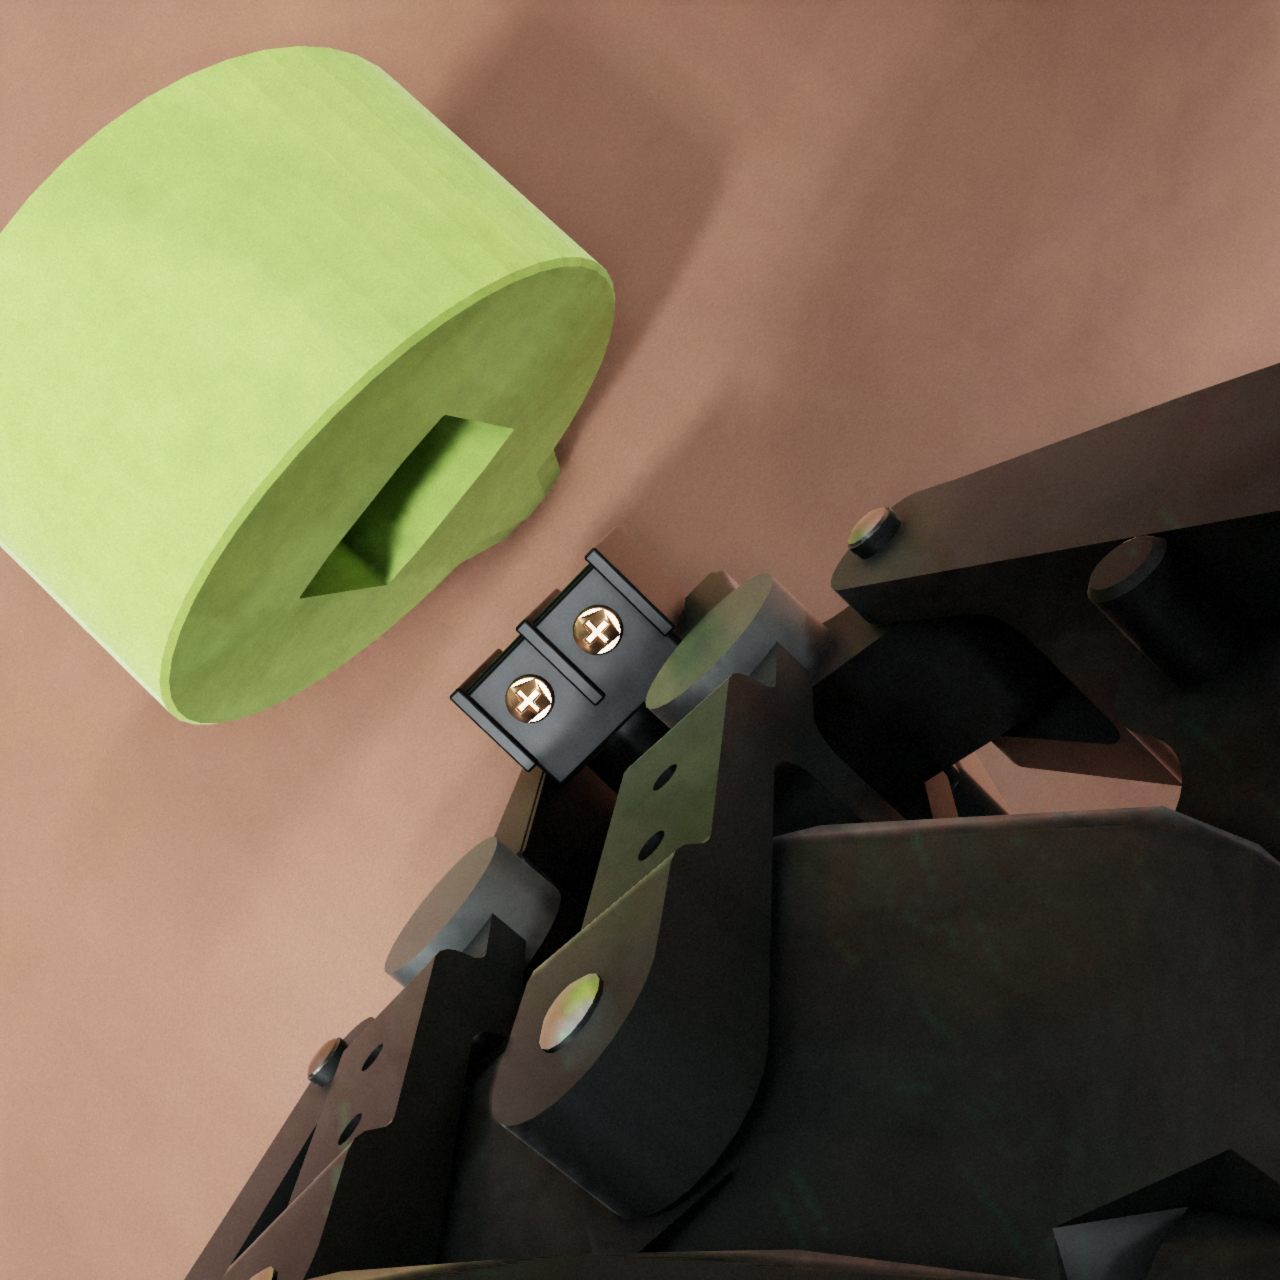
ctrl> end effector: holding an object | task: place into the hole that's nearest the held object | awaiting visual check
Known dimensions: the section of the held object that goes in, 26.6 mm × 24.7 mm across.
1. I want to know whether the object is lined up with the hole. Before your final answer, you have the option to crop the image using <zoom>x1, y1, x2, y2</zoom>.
<zoom>210, 380, 700, 870</zoom>
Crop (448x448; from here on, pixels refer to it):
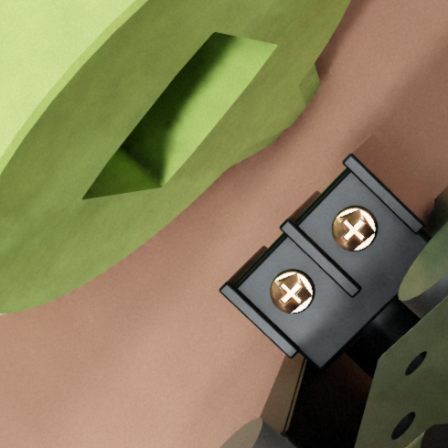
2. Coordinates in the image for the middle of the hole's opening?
[185, 117]
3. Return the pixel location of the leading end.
[299, 207]
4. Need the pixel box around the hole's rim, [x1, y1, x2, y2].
[77, 31, 280, 200]
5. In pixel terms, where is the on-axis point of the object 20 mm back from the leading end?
[398, 303]
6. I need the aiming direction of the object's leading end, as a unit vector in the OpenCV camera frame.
[-0.72, -0.69, -0.08]
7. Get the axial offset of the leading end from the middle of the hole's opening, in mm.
19.5 mm
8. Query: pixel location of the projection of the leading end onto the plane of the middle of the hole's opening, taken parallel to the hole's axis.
[202, 116]
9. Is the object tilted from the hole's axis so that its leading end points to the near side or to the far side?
near side
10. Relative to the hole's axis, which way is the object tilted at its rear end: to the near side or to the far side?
far side
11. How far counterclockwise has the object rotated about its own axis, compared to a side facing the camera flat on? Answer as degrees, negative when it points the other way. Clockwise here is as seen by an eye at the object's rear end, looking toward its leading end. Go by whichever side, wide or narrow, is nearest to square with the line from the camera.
15
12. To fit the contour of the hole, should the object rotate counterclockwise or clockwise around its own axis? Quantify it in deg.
0 degrees
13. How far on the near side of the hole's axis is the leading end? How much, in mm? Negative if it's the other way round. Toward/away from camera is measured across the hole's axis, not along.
-5.2
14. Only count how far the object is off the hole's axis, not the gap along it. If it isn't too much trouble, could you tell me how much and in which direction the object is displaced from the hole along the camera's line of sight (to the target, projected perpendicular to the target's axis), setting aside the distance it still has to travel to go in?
5.2 mm away from the camera
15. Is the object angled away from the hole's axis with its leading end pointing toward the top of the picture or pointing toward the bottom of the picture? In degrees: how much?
up, 1 degree
